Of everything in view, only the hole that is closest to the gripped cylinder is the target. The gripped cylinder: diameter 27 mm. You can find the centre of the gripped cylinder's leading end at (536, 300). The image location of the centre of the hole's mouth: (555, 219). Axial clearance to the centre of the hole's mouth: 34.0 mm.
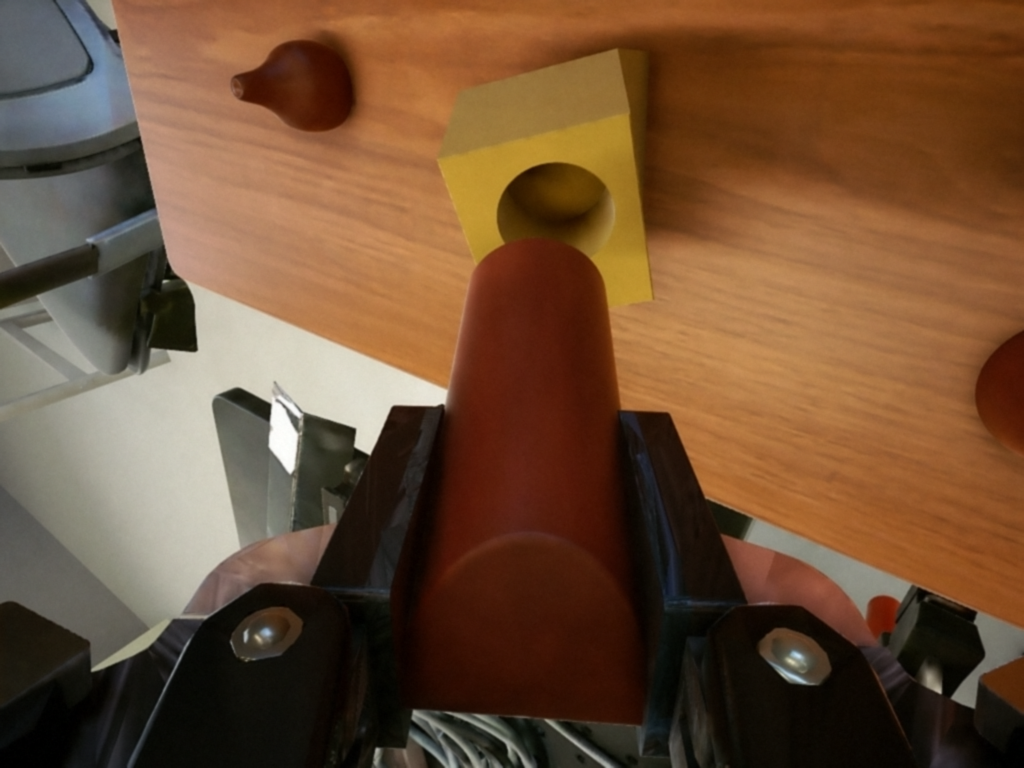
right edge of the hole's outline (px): (614, 220)
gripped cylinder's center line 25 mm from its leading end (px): (533, 385)
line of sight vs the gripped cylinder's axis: 33 degrees
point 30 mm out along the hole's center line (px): (554, 296)
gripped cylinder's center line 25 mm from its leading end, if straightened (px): (531, 393)
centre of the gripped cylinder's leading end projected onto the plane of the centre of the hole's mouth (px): (540, 210)
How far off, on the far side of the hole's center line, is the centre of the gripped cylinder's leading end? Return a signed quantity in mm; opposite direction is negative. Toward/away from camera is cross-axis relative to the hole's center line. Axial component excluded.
-2.1
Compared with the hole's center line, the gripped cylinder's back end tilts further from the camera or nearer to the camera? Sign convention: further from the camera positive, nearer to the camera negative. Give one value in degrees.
-4
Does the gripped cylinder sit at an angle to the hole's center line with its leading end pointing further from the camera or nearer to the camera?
further
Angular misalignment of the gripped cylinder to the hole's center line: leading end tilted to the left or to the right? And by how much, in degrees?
1 degree left
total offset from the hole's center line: 4.1 mm
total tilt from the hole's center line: 4 degrees
